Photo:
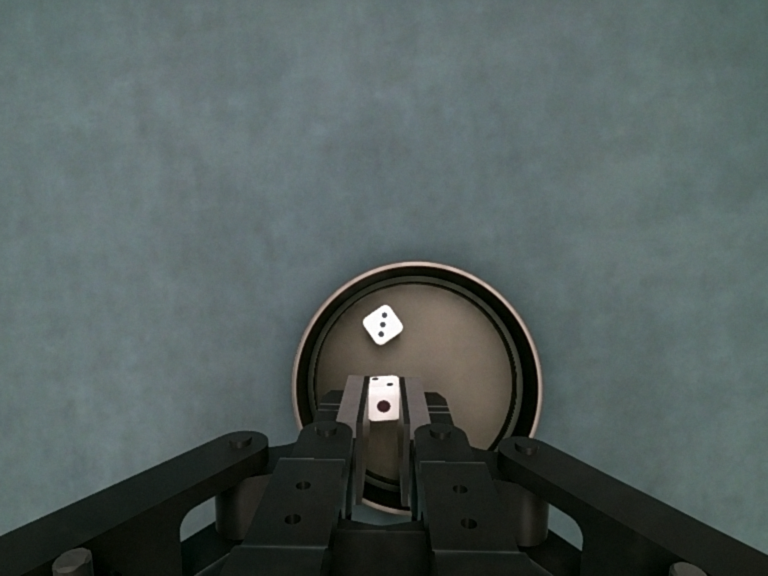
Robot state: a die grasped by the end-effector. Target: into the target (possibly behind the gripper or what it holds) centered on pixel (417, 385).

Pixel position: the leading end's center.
(384, 389)

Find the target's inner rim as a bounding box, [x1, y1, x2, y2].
[297, 266, 537, 510]

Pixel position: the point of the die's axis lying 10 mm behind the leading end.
(383, 404)

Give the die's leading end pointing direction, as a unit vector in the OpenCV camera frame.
[0.01, -0.25, 0.97]

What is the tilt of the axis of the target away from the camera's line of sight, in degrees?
6 degrees

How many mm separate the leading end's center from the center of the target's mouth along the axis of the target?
Hard to tell when looking along the axis: probably 0 to 17 mm. A side view would settle it.

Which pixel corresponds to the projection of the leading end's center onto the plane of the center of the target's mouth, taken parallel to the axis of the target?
(384, 388)

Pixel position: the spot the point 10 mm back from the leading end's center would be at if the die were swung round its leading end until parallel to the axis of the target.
(384, 393)

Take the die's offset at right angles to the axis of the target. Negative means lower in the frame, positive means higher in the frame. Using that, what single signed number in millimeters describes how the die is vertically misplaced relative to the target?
-1.0 mm

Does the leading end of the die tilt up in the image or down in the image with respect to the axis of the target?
up

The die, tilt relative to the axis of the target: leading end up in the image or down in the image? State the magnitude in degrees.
up, 20 degrees
